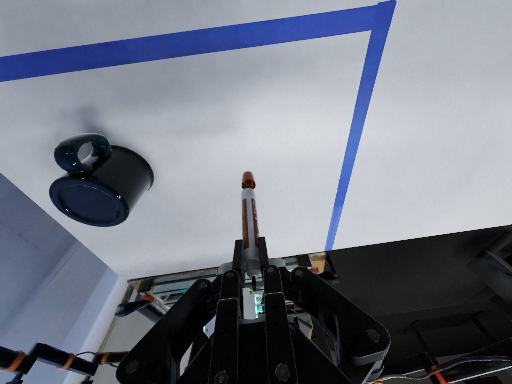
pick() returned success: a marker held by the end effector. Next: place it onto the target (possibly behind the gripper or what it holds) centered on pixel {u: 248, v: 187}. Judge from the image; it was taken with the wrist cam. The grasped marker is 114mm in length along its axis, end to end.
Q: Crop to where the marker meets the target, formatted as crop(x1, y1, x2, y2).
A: crop(200, 130, 300, 230)
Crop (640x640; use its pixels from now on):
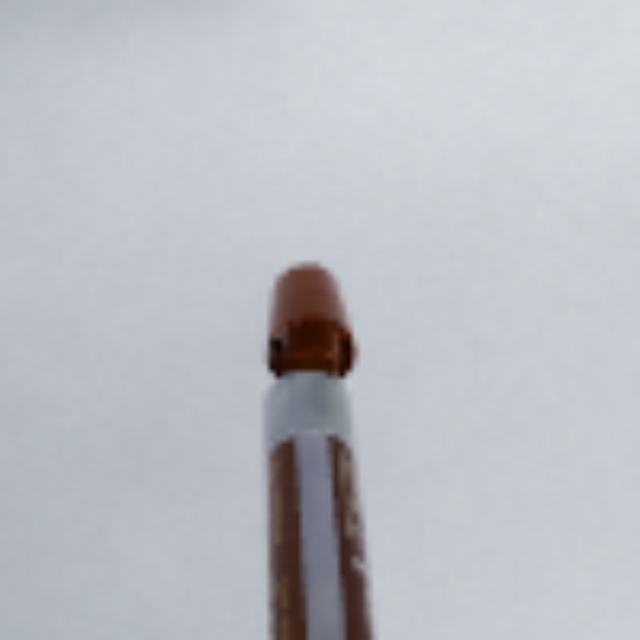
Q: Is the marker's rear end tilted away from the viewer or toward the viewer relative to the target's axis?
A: Away
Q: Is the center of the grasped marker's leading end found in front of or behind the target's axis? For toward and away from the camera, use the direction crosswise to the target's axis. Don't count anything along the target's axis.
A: Behind
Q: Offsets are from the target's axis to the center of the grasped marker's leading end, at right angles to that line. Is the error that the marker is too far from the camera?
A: Yes
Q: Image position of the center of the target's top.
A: [312, 370]
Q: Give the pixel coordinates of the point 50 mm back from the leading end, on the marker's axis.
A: [321, 608]
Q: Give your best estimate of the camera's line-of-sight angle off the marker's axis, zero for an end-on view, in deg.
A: 42.0°
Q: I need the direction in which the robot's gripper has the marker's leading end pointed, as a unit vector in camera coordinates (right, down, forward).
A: [-0.08, -0.66, 0.74]
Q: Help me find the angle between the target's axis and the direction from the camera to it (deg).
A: 36.2°
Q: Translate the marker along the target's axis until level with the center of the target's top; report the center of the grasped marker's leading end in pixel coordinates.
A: [306, 393]
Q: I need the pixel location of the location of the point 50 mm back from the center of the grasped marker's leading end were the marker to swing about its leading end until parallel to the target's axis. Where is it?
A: [322, 593]
